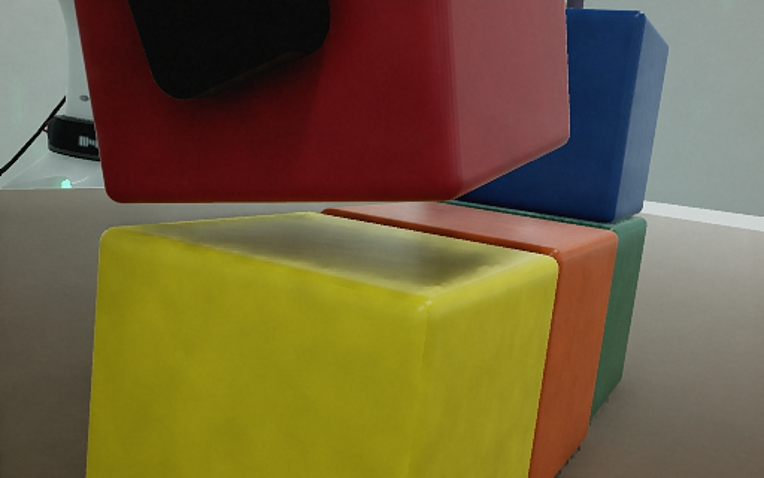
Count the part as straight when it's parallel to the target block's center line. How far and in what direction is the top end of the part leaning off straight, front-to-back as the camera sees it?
4° toward the camera
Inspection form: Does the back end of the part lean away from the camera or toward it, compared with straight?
The back end leans 4° toward the camera.
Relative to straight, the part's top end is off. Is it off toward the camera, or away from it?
toward
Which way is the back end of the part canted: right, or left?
It's canted left.
